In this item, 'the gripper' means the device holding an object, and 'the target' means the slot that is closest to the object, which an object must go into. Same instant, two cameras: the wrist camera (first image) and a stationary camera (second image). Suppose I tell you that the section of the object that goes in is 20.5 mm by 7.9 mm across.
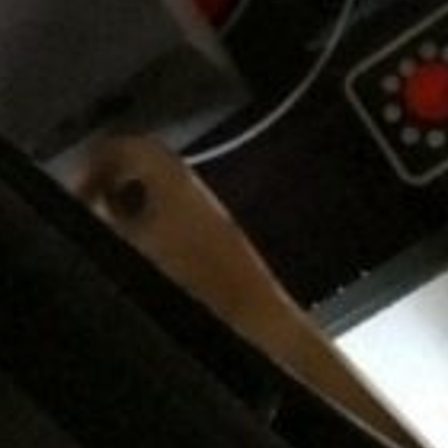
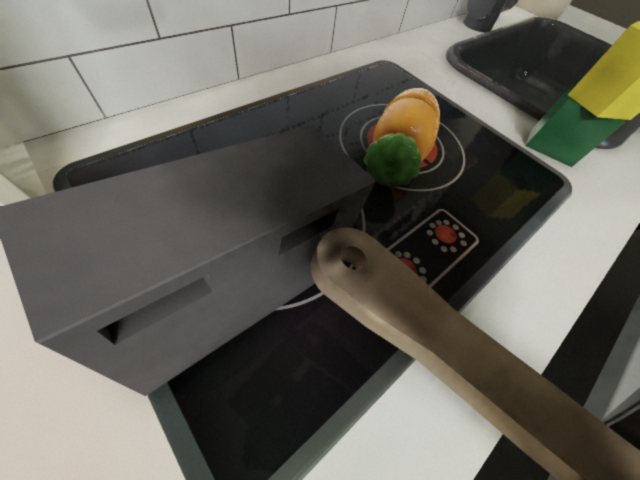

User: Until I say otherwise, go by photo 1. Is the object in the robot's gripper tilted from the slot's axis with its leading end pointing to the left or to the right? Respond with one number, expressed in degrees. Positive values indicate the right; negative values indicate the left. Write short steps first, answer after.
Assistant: Leading end at [93, 154]
30 mm back along its center line: [210, 284]
If it were straight, that would be at [180, 307]
The difference has a component of 37.3 px to the right
At about 6.14 px/mm, that's 37.3 / 6.14 = 6.1 mm
Its rear end leans asin(6.1 / 30) = 12° that way, so its leading end points to the left
=> -12
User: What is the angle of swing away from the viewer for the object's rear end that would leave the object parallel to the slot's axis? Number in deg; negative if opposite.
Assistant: 1
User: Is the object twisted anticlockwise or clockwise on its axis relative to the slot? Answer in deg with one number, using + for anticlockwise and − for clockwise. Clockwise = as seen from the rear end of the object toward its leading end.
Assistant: 1
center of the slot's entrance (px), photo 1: [80, 131]
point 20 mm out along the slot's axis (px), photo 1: [135, 229]
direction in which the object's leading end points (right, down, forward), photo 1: [-0.68, -0.70, 0.22]
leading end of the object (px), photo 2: [321, 242]
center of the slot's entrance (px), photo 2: [309, 231]
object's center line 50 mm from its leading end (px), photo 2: [471, 364]
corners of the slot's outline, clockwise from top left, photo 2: [281, 237], [339, 207], [332, 226], [278, 255]
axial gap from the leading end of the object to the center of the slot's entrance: 5.1 mm
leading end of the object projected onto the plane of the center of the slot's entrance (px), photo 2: [310, 230]
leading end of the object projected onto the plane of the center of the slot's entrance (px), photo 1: [79, 130]
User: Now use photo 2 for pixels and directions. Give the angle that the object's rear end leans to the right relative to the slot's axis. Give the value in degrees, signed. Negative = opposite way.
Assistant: 8
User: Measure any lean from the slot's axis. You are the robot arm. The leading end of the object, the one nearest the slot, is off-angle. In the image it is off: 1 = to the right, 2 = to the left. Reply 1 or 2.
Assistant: 2
